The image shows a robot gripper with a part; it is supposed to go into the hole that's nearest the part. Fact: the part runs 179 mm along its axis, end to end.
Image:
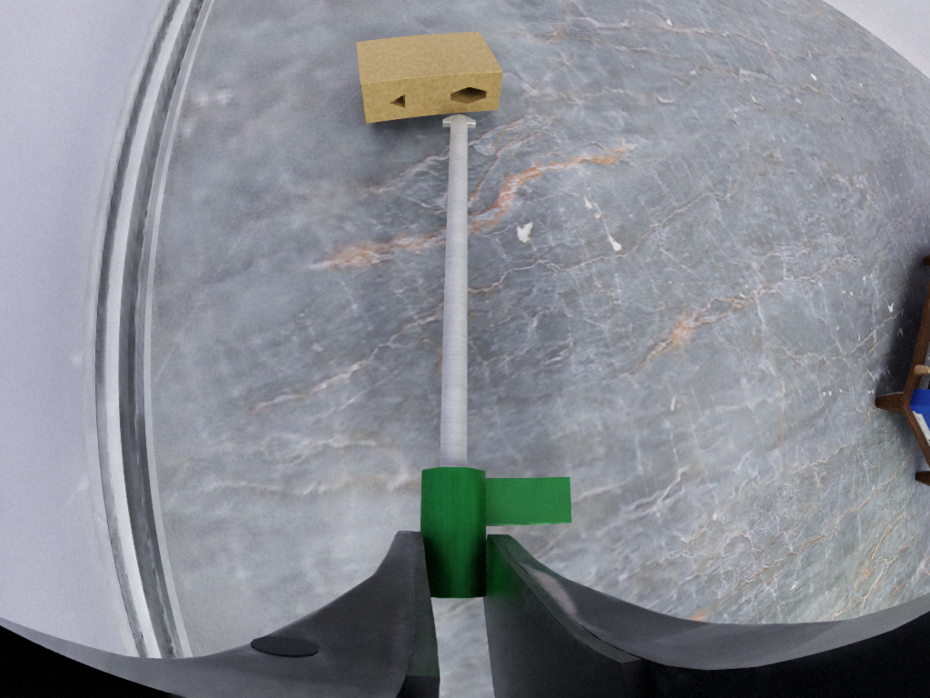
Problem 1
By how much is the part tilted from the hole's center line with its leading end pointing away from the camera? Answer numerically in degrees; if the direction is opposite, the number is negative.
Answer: 5
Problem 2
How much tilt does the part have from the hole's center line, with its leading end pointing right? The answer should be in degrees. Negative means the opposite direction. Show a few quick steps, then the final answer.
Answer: Leading end at (459, 116)
50 mm back along its center line: (457, 195)
If it were straight, that would be at (487, 194)
The difference has a component of 27.7 px left
At about 2.76 px/mm, that's 27.7 / 2.76 = 10.0 mm
Its back end leans asin(10.0 / 50) = 12° that way, so its leading end points right
So: 12
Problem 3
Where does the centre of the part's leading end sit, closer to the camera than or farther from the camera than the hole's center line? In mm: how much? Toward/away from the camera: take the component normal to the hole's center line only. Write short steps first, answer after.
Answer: Leading end at (459, 116), hole at (468, 95)
Gap along the axis ≈ 3.0 mm
Pushed straight in, it lands at (457, 113)
Its miss has a component of 13.0 px farther from the camera
Scale that way ≈ 1.81 px/mm
Offset = 13.0 / 1.81 = 7.2 mm
So: 7.2 mm farther
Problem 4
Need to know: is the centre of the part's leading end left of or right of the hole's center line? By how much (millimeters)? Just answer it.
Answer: 7.2 mm left
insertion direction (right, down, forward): [-0.21, -0.88, 0.41]
